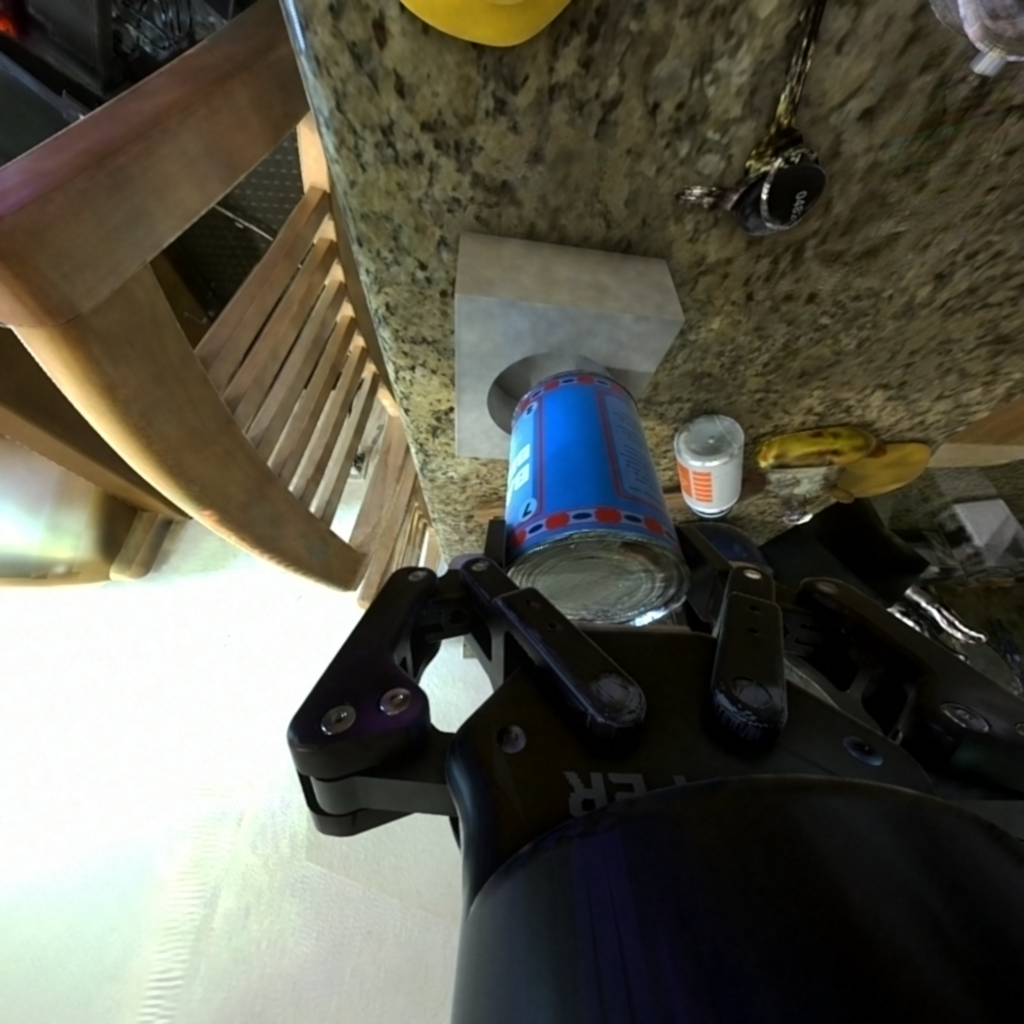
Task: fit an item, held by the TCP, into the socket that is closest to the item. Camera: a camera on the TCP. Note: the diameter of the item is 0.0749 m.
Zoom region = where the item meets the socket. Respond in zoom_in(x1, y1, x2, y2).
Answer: zoom_in(410, 200, 840, 630)
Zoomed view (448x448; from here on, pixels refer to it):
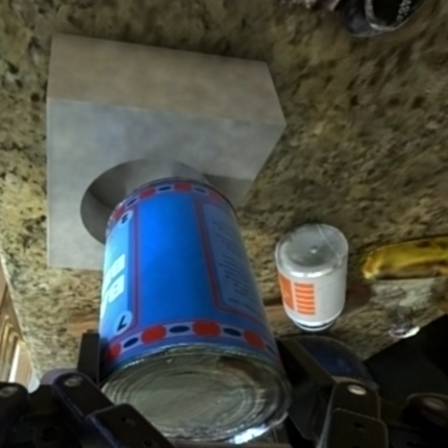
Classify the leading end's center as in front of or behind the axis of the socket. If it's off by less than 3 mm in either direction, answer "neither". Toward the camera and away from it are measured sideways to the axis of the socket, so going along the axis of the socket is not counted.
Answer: Behind
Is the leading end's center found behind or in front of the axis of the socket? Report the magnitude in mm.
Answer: Behind, 7.0 mm
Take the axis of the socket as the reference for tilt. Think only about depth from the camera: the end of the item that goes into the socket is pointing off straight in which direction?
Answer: Away from the camera
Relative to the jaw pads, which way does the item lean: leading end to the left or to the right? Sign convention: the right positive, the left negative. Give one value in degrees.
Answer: 2
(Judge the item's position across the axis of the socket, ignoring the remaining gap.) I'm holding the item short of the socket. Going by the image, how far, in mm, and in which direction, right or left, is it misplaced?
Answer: 12.7 mm, right
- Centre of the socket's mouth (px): (146, 212)
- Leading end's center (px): (170, 238)
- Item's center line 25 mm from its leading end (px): (173, 266)
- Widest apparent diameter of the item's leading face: 134 px
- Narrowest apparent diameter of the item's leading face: 109 px
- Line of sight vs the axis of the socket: 47°
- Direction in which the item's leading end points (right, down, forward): [0.05, -0.74, 0.67]
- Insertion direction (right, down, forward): [-0.01, -0.89, 0.45]
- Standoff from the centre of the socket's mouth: 15.5 mm
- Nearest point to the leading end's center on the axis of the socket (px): (147, 233)
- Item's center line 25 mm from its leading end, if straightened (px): (174, 275)
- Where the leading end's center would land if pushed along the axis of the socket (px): (168, 218)
